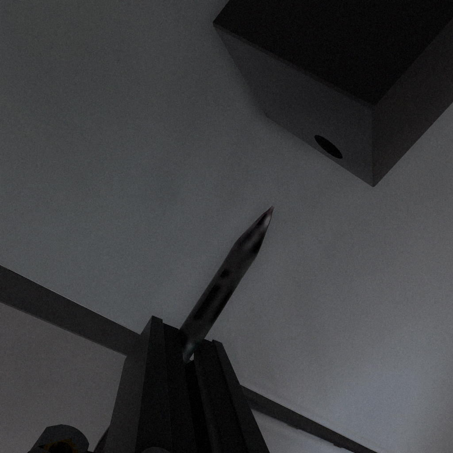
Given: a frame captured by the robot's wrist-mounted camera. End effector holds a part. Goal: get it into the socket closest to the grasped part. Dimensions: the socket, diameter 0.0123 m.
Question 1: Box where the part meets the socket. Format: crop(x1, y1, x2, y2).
crop(160, 120, 380, 340)
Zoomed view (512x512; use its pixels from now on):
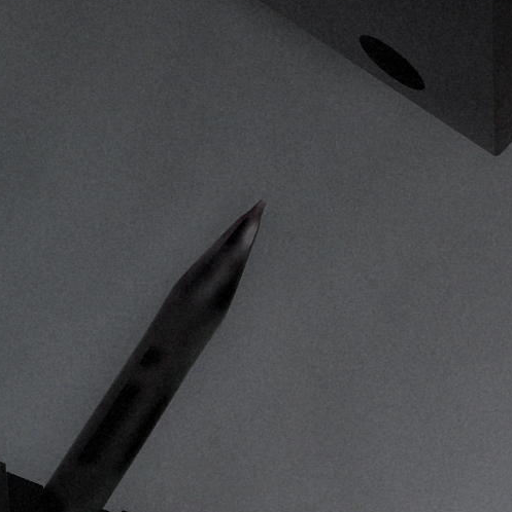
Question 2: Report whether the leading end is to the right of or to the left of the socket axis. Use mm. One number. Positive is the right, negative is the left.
-0.7
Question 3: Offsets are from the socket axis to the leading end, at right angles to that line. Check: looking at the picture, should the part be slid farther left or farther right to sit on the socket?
Farther right
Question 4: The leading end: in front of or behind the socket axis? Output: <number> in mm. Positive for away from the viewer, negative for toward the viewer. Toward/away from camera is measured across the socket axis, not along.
3.0
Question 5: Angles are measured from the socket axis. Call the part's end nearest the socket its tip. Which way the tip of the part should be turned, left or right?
It should be turned to the right.
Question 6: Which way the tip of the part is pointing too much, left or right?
It points too much to the left.
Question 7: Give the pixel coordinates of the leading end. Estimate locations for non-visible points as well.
(263, 200)
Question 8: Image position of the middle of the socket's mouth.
(391, 63)
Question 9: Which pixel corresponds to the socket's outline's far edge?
(384, 71)
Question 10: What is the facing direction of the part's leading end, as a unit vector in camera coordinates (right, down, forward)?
[0.53, -0.84, -0.12]
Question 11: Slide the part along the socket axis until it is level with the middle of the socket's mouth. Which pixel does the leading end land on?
(384, 64)
